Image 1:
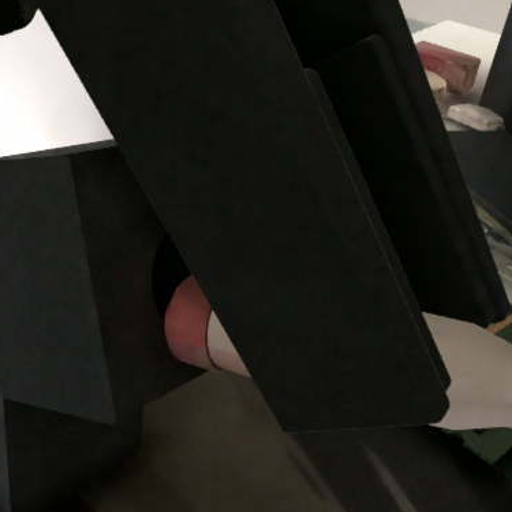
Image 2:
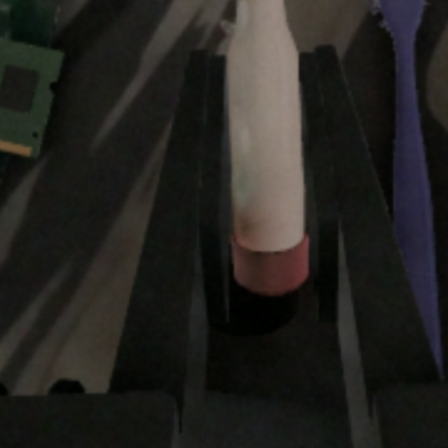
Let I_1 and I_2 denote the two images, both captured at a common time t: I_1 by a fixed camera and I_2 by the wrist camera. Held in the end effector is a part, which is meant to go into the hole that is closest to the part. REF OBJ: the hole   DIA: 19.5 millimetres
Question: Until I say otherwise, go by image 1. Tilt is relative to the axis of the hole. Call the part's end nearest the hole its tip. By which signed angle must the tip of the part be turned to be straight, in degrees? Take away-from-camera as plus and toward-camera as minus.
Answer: +5°

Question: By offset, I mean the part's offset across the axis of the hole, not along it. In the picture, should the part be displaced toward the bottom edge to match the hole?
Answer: No

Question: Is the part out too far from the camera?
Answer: No

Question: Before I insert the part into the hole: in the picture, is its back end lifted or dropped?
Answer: Dropped
